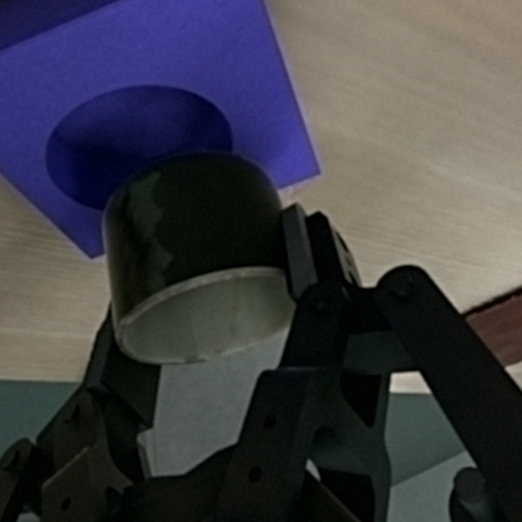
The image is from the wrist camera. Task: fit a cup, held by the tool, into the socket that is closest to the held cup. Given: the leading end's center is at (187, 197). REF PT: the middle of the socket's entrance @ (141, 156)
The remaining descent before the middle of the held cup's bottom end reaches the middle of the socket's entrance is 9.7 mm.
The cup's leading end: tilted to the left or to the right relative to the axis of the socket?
Left

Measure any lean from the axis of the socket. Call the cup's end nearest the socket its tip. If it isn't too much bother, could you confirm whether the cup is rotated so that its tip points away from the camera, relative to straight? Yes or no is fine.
No

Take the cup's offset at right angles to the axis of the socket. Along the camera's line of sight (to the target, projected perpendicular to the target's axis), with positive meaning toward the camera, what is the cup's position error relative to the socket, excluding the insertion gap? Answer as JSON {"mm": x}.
{"mm": -14}

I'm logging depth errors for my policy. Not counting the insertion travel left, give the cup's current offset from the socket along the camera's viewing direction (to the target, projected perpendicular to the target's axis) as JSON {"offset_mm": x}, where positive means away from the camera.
{"offset_mm": 14}

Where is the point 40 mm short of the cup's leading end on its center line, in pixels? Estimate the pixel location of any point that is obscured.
(213, 310)

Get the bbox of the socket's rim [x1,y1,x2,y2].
[44, 84, 232, 213]

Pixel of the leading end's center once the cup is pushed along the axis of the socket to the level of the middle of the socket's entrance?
(183, 175)
